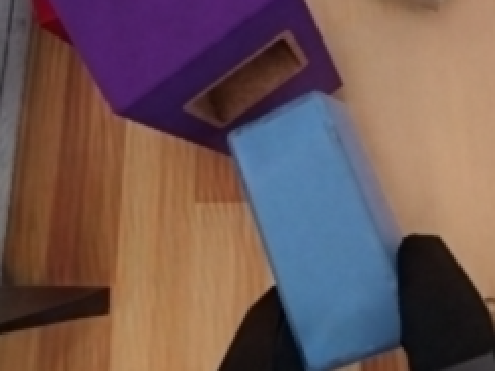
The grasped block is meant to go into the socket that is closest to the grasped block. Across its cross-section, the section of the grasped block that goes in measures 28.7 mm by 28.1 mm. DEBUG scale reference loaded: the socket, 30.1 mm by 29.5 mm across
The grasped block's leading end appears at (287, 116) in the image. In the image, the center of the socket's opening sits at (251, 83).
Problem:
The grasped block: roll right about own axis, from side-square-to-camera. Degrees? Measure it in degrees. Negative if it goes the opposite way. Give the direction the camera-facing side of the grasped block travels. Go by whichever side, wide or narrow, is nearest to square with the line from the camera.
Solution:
-17

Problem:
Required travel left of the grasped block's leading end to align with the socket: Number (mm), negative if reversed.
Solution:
3.0

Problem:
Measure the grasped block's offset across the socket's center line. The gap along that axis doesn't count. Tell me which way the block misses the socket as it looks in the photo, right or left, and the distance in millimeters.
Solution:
Right, 3.0 millimeters

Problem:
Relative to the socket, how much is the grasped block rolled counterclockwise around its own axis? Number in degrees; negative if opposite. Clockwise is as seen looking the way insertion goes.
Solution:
10

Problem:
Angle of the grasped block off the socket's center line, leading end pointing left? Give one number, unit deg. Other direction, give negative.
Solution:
-13

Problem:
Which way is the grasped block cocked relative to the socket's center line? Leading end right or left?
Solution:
Right

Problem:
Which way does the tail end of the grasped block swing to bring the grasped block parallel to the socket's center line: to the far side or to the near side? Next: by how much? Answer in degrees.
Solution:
0°
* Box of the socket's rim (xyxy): [189, 35, 303, 123]
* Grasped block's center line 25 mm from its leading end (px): (321, 203)
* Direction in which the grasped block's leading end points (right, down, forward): [-0.35, -0.86, 0.36]
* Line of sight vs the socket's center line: 71°
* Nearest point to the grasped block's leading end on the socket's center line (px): (276, 120)
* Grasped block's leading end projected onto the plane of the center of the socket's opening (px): (262, 81)
